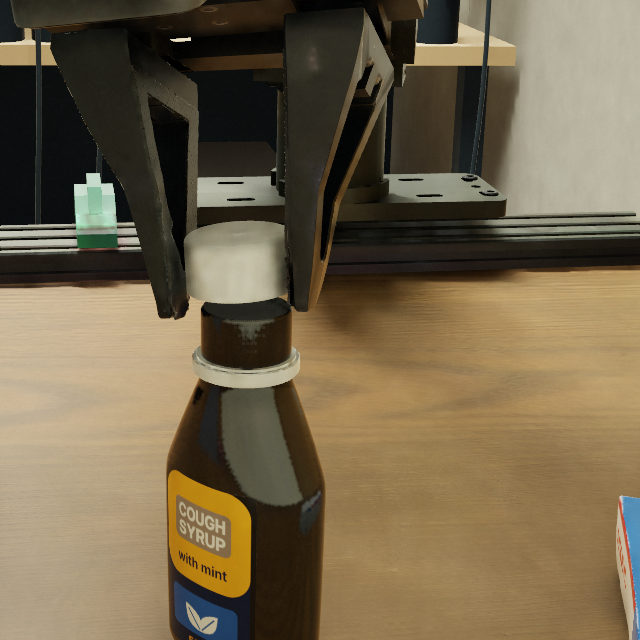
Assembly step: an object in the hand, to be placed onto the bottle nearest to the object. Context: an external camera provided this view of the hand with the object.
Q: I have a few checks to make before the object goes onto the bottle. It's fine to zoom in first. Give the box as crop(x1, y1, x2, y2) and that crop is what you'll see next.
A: crop(170, 180, 380, 390)
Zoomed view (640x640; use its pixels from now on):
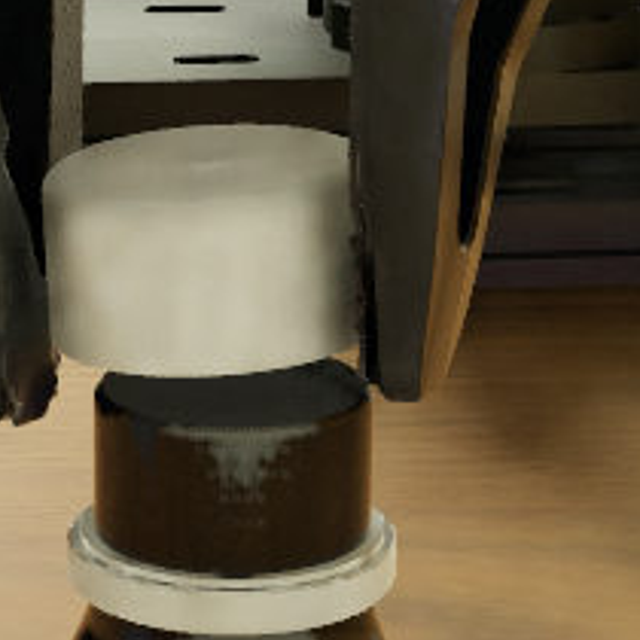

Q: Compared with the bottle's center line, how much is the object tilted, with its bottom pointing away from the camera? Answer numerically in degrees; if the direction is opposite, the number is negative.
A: -2

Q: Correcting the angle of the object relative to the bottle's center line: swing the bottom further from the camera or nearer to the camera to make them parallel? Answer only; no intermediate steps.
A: further

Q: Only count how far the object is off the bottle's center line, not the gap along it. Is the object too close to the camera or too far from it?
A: Too far

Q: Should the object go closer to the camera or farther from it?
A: Closer

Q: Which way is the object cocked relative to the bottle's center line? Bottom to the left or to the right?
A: right

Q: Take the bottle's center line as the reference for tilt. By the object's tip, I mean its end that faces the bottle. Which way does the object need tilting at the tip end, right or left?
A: Left
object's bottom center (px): (219, 327)
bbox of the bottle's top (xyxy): [95, 341, 372, 429]
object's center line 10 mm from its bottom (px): (211, 220)
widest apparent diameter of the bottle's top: 277 px
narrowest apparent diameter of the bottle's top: 88 px
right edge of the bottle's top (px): (375, 385)
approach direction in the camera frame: [-0.03, 0.94, 0.33]
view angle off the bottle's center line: 71°
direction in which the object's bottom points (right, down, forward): [0.05, 0.95, 0.31]
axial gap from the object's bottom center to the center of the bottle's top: 3.8 mm
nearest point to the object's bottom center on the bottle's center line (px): (234, 343)
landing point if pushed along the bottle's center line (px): (218, 367)
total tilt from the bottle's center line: 5°
